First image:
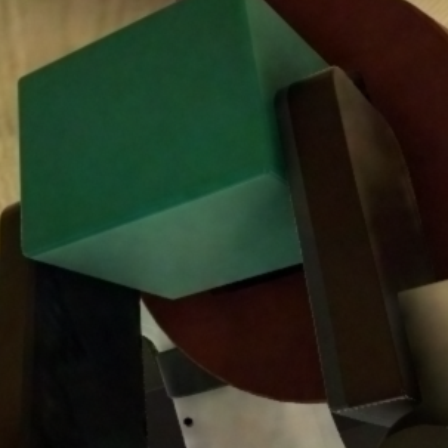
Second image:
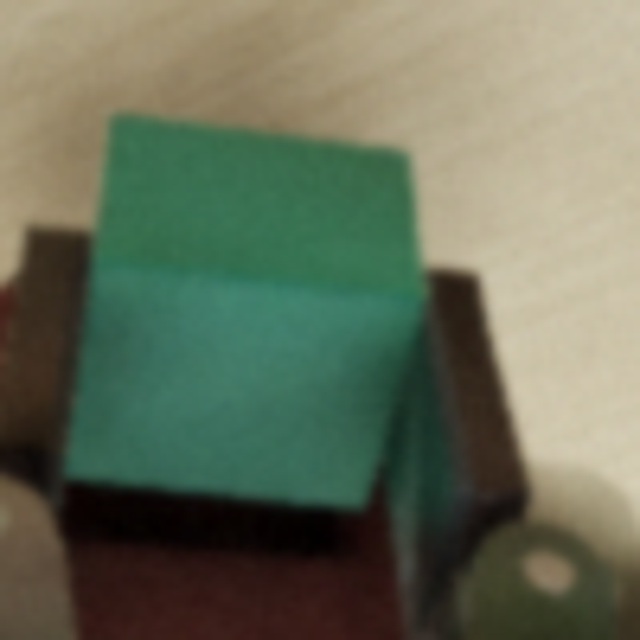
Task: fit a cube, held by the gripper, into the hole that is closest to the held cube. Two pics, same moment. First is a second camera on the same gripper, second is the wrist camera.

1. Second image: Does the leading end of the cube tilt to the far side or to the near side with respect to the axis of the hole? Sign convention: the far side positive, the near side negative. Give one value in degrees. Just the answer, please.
-15.8
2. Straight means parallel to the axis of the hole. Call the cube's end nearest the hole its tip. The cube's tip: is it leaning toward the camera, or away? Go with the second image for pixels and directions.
toward
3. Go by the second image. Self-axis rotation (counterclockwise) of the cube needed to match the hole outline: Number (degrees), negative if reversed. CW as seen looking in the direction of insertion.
+0.4
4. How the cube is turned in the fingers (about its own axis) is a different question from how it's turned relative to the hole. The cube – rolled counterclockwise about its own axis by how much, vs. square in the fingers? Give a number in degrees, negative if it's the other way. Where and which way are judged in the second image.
-0.8
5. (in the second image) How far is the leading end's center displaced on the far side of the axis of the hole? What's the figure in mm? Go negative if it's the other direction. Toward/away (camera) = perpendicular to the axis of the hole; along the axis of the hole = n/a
-0.8
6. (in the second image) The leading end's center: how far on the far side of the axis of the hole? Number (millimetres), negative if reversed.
-0.8
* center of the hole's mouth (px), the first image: [281, 188]
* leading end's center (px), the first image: [257, 192]
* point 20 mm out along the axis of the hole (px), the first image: [217, 187]
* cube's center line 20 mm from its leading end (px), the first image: [181, 150]
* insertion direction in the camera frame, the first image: [0.51, 0.01, 0.86]
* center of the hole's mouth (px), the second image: [212, 444]
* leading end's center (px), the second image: [217, 415]
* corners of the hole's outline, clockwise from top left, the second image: [72, 335], [360, 358], [360, 560], [50, 538]
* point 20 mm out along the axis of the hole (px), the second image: [228, 358]
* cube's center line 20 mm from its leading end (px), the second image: [244, 285]
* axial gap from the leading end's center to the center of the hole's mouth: 8.6 mm
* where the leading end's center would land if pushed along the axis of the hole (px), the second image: [210, 450]
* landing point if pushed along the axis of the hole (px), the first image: [282, 192]
